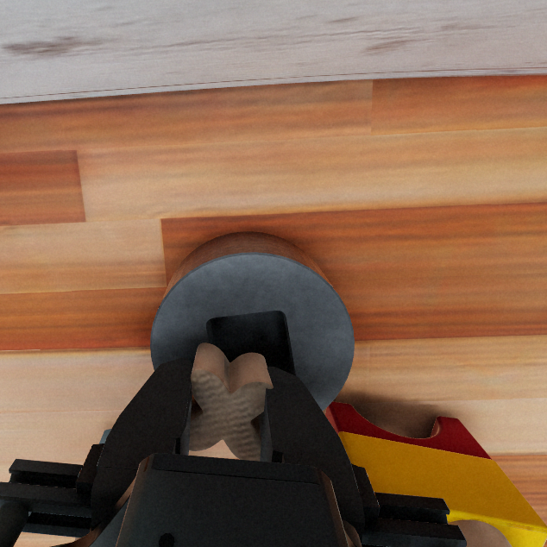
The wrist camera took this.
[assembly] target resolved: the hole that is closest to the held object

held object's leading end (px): (227, 382)
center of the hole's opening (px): (251, 350)
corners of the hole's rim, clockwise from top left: (204, 319), (286, 307), (296, 381), (218, 391)
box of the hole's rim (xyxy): [204, 307, 296, 391]
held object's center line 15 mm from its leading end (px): (227, 402)
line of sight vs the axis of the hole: 30.3°
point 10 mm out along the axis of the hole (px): (253, 366)
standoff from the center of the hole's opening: 3 mm
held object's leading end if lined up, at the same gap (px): (251, 355)
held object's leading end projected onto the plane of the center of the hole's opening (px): (227, 377)

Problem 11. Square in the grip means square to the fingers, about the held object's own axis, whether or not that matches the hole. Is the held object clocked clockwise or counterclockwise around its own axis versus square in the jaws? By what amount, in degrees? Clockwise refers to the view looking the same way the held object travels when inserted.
5.5° clockwise

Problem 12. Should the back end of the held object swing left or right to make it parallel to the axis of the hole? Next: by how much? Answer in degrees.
1.1° left

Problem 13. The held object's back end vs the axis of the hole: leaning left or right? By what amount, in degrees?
1.1° right

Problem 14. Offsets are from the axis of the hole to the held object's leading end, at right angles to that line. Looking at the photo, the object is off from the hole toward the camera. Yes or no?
No

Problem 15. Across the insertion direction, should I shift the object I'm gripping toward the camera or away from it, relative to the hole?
I should shift it toward the camera.

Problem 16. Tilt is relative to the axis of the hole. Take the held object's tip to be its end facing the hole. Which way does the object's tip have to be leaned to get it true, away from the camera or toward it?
Toward

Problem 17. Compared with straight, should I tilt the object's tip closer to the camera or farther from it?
Closer to the camera.

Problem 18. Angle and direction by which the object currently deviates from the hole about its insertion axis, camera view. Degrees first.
19.1° clockwise

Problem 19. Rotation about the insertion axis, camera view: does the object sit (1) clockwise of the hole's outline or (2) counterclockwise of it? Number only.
1
